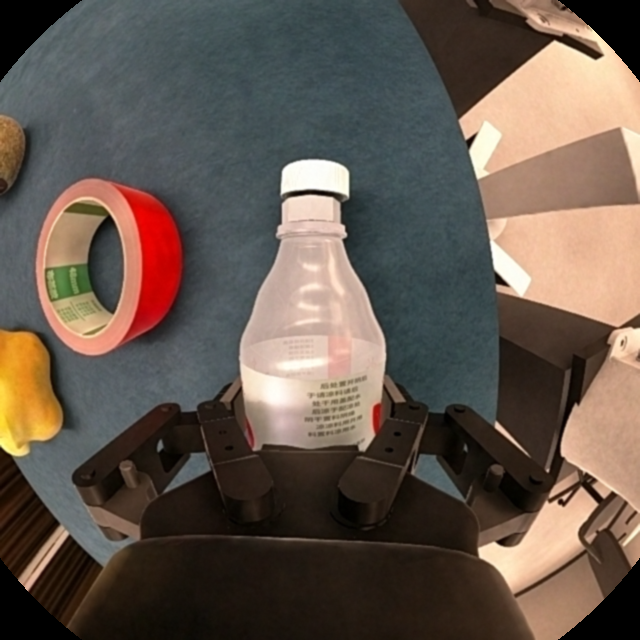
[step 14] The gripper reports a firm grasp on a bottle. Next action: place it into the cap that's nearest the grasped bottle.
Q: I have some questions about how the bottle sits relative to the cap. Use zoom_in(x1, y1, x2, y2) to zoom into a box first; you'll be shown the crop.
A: zoom_in(170, 130, 440, 400)
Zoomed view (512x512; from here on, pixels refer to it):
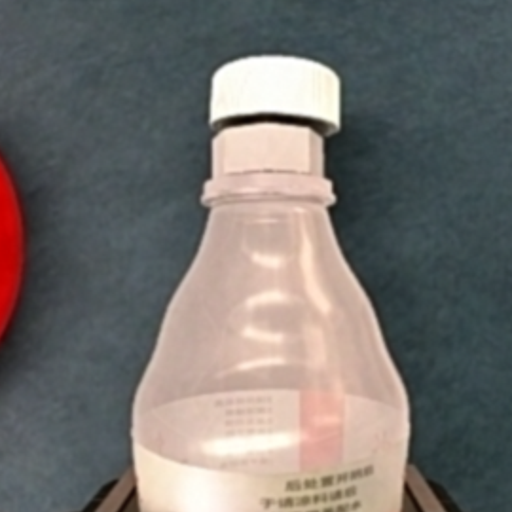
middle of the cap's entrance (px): (274, 127)
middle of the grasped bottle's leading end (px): (267, 137)
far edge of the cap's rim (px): (273, 137)
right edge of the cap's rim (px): (331, 129)
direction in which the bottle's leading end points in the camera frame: [-0.01, -0.99, -0.17]
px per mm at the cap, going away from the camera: 0.8
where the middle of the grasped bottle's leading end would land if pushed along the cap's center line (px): (268, 124)
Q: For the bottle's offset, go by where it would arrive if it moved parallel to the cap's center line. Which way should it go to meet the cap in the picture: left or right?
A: Right
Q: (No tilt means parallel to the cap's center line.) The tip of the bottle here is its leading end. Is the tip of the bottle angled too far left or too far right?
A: Too far left
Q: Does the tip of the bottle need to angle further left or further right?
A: Further right
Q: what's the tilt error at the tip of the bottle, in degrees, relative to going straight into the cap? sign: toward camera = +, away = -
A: -4°
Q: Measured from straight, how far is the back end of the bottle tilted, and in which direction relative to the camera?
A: 4°, toward the camera
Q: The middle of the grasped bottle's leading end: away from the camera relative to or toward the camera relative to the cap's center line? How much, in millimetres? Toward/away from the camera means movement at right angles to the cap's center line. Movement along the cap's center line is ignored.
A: Hard to tell from this view: probably between 8.0 mm toward and 2.0 mm away. I'd look again from closer, or from another side.
